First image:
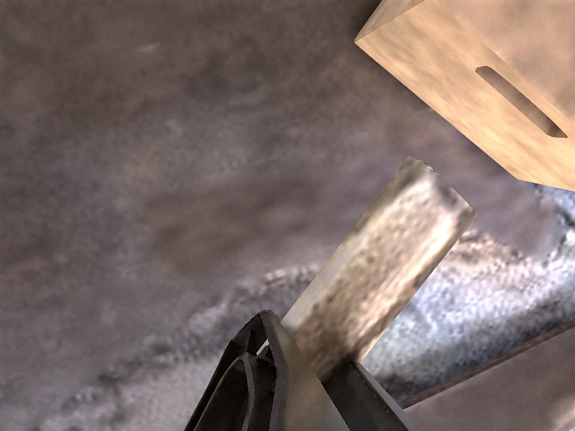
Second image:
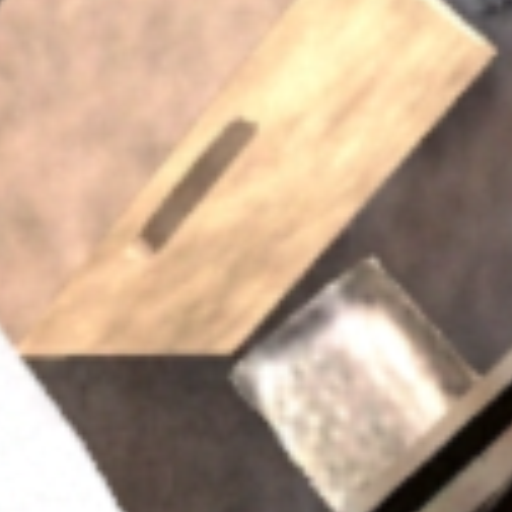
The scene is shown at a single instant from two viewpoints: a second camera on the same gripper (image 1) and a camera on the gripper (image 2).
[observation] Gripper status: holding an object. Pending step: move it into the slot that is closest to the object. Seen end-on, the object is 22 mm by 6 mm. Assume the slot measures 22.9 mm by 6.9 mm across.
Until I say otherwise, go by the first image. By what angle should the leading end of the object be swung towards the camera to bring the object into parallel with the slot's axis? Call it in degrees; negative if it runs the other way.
1

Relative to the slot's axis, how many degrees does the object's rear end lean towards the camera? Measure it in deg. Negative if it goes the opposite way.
1

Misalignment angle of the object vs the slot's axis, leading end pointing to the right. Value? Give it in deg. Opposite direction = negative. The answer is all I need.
0

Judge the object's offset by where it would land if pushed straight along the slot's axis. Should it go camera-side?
Yes.

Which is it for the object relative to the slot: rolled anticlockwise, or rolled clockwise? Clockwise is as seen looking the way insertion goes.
Clockwise

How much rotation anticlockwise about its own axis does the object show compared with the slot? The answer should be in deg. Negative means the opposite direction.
-20
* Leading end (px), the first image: (445,186)
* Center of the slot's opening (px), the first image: (521,103)
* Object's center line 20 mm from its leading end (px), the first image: (386,262)
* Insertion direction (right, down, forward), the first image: [0.59, -0.80, -0.09]
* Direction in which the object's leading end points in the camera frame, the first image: [0.60, -0.79, -0.07]
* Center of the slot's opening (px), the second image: (190,191)
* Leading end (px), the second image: (302,319)
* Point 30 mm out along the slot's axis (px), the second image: (343,365)
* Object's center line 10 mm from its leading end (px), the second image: (354,380)
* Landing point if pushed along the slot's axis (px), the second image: (197,198)
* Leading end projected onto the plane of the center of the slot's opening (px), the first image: (511,100)

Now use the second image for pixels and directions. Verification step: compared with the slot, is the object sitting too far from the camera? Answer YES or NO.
YES

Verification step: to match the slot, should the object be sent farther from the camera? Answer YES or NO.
NO

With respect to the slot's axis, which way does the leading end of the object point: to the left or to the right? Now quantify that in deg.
1° right

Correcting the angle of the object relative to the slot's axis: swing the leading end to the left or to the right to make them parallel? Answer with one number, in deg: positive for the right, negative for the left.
-1
